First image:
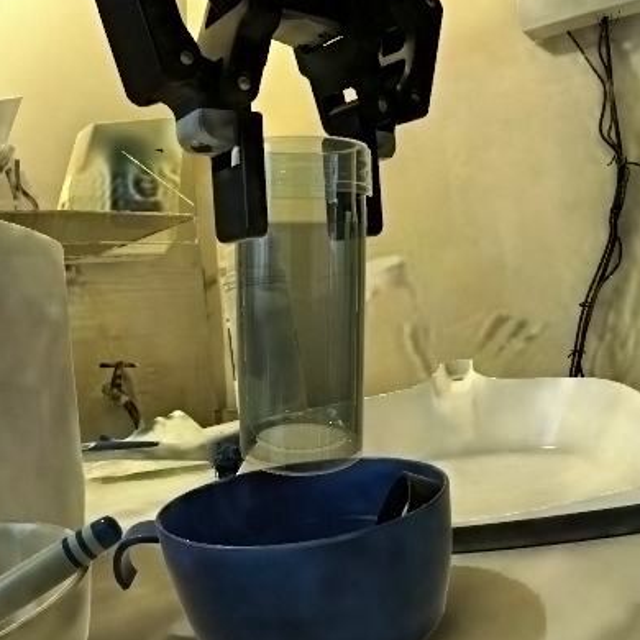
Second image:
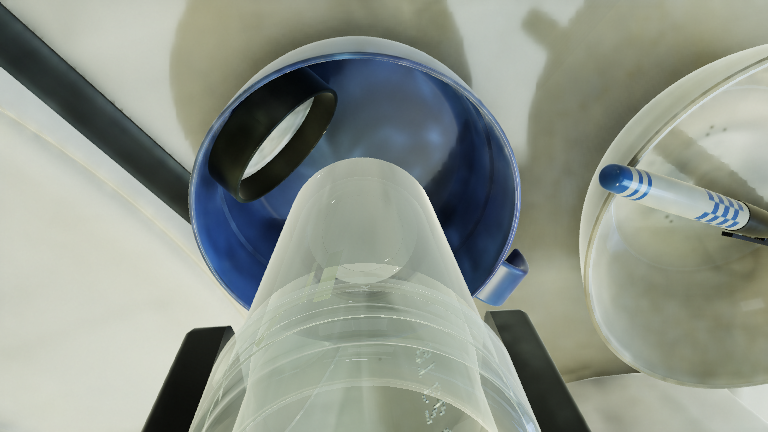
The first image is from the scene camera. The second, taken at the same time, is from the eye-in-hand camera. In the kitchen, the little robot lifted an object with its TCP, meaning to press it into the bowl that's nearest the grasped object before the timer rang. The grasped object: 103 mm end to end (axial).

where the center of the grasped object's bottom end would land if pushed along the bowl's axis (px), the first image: (308, 497)
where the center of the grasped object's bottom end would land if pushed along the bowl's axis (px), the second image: (361, 201)
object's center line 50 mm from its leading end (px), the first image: (300, 309)

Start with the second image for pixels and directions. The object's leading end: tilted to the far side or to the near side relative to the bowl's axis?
far side

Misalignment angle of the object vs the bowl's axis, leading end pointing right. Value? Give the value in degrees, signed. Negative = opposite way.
0

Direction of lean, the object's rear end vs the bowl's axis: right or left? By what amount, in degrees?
0°

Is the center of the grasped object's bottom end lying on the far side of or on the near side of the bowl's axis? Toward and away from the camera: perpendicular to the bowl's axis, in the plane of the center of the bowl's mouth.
near side

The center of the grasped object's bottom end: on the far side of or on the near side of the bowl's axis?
near side
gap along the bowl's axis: 15.9 mm
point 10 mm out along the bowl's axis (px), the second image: (358, 236)
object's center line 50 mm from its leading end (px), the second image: (363, 304)
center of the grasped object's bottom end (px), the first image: (301, 453)
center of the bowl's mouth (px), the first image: (300, 493)
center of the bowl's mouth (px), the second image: (357, 220)
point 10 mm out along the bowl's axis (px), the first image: (296, 466)
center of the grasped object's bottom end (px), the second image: (362, 227)

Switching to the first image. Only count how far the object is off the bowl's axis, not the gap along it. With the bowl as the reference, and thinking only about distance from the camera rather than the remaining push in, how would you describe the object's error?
Closer to the camera than the target

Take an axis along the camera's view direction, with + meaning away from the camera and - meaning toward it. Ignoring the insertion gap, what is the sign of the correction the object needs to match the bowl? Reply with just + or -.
+
